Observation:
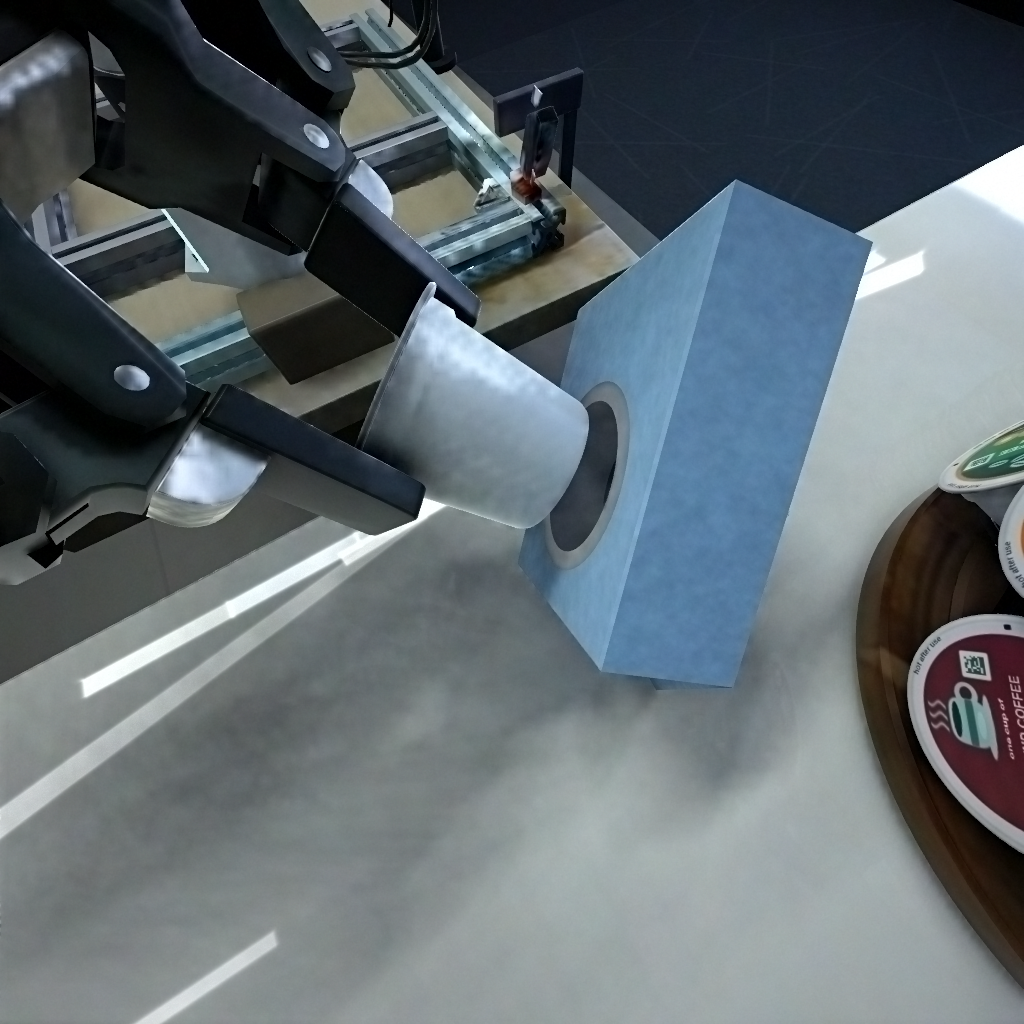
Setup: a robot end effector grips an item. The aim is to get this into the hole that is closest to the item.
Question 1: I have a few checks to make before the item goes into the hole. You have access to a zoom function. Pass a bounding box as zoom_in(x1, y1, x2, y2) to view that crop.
zoom_in(340, 290, 750, 700)
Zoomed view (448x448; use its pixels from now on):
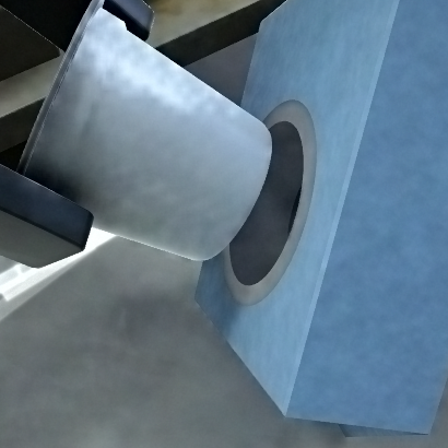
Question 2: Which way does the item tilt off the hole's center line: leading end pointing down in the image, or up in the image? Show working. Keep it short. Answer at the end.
Leading end at (229, 193)
30 mm back along its center line: (114, 137)
If it were straight, that would be at (105, 164)
The difference has a component of 28.0 px up in the image
At about 4.52 px/mm, that's 28.0 / 4.52 = 6.2 mm
Its rear end leans asin(6.2 / 30) = 12° that way, so its leading end points down in the image
So: Down
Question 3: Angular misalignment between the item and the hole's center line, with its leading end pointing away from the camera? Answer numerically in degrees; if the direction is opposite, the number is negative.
3
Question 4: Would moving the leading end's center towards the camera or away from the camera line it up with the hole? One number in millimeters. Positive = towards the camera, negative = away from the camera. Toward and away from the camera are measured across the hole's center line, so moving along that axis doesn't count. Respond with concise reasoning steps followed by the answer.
Leading end at (229, 193), hole at (260, 203)
Gap along the axis ≈ 7.1 mm
Pushed straight in, it lands at (256, 200)
Its miss has a component of 4.8 px away from the camera
Scale that way ≈ 1.49 px/mm
Offset = 4.8 / 1.49 = 3.2 mm
So: 3.2
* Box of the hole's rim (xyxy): [229, 121, 303, 285]
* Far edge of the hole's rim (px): (235, 197)
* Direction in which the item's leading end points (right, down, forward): [0.87, 0.38, 0.30]
